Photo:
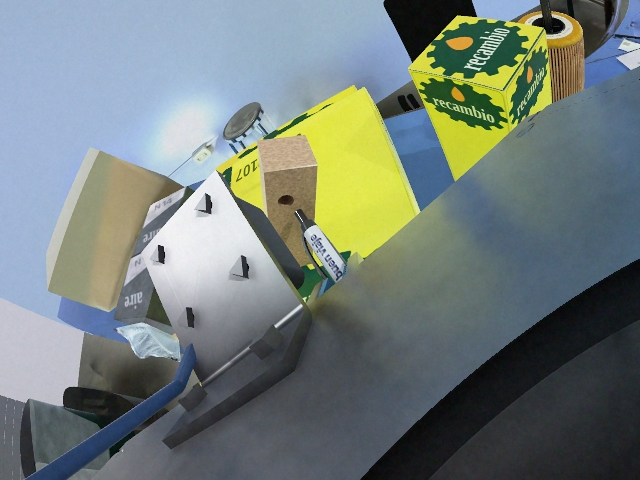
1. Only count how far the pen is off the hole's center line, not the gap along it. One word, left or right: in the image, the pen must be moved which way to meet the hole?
left
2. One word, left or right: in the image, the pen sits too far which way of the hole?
right
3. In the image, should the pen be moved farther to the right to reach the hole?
No
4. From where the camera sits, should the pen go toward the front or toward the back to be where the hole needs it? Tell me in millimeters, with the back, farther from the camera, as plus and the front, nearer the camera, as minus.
-5.6 mm
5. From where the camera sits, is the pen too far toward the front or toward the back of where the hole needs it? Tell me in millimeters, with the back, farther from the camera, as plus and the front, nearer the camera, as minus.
+5.6 mm
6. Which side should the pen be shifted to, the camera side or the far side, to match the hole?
The camera side, 5.6 mm.
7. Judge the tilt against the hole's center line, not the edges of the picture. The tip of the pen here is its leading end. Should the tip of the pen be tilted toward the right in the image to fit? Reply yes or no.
yes
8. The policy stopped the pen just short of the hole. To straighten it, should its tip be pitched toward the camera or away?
Its tip should be pitched away from the camera.
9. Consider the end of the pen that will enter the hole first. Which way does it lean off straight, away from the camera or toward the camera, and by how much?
Toward the camera, 9°
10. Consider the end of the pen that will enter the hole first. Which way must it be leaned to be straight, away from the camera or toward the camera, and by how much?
Away from the camera, 9°
